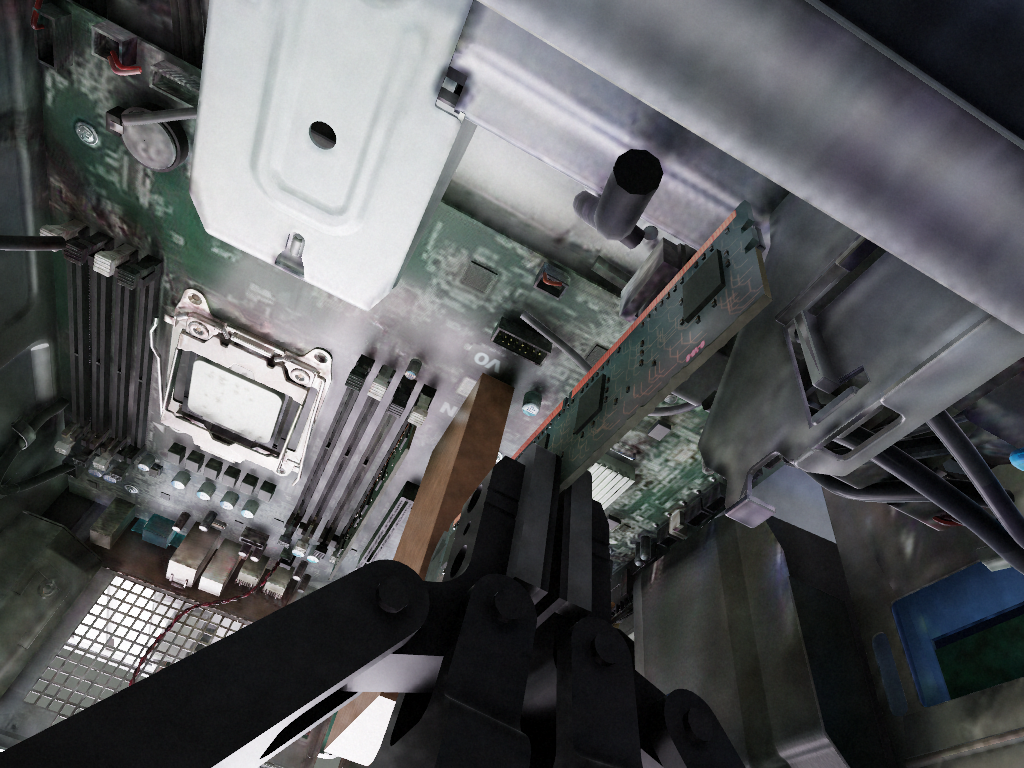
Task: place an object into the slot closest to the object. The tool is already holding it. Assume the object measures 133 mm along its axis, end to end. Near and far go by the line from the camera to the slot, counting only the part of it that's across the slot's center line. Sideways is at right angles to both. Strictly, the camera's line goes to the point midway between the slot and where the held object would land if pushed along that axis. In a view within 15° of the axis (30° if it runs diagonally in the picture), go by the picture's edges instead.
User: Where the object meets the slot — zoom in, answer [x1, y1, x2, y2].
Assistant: [290, 290, 680, 680]
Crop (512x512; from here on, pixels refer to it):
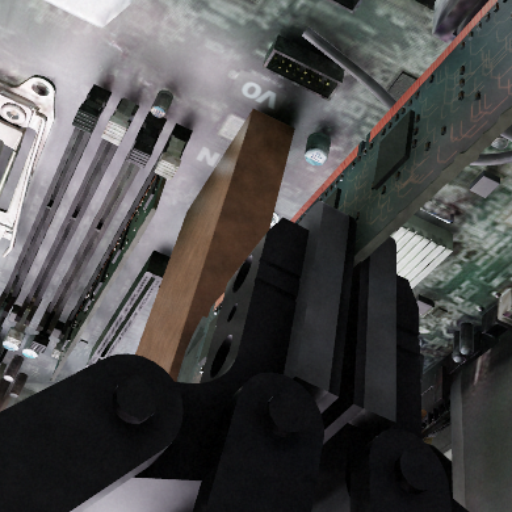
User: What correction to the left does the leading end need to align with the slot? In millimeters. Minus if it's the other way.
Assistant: -1.8
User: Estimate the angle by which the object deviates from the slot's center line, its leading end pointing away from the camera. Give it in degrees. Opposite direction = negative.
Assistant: 1
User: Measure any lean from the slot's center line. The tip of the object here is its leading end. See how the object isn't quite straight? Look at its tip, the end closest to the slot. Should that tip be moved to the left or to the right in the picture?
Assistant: Right
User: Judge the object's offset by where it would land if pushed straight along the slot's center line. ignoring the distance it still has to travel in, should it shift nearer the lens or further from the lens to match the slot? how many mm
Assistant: nearer the lens, 2.0 mm
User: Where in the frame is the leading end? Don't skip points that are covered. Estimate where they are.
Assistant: (196, 363)
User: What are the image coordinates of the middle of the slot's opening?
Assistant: (187, 386)
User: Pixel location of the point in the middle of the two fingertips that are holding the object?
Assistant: (324, 278)
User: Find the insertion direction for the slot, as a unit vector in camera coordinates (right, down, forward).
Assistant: [-0.44, 0.63, 0.64]
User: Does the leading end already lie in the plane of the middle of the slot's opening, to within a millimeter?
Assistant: No
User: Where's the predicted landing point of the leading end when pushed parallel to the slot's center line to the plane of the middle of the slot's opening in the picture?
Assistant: (186, 375)
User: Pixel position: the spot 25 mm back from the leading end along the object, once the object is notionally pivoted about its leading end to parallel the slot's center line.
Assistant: (239, 312)
